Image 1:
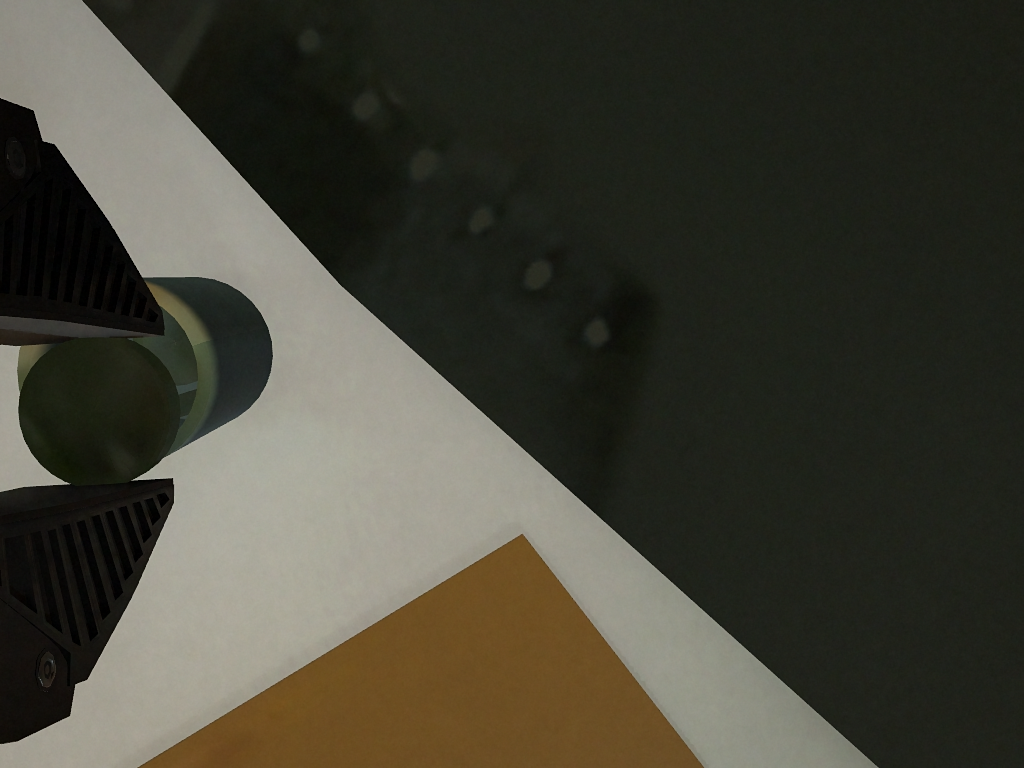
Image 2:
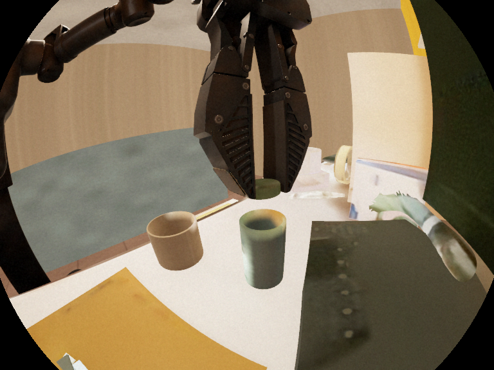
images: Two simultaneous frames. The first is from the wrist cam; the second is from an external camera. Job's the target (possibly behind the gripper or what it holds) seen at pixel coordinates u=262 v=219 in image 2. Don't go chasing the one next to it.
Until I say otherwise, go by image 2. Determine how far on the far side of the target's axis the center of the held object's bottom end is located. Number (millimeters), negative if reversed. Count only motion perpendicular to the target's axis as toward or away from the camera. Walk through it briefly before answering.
Image 2: leading end at [262, 192], target at [262, 219]
Image 1: leading end at [107, 408], target at [113, 374]
Let g be the gap along the axis, d the offset away from image 2's camera, and s the offset to the right in image 2
s ≈ 0.4 mm
In image 2 it looks 18.4 mm out along the axis: 0.87 g + 0.49 d = 18.4
In image 1 it looks 5.5 mm across the axis (down is positive): -0.72 d - 0.7 s = 5.5
Solving: g = 25.7 mm, d = -8.0 mm
So: -8.0

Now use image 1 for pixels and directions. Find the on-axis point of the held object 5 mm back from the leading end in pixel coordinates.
[96, 412]

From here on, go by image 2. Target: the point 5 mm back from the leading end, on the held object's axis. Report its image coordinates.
[261, 186]

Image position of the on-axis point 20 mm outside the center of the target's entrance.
[261, 196]

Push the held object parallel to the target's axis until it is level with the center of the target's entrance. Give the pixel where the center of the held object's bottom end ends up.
[263, 224]

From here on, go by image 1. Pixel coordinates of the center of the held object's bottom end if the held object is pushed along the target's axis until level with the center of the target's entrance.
[150, 393]

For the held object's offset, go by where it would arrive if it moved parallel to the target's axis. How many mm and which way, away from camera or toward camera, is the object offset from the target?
5.7 mm toward the camera.

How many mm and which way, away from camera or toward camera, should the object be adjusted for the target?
5.7 mm away from the camera.

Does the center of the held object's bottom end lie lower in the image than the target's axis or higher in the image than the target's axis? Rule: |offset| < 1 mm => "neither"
lower

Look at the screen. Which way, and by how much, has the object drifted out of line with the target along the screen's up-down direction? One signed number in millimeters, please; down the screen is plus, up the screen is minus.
+5.7 mm
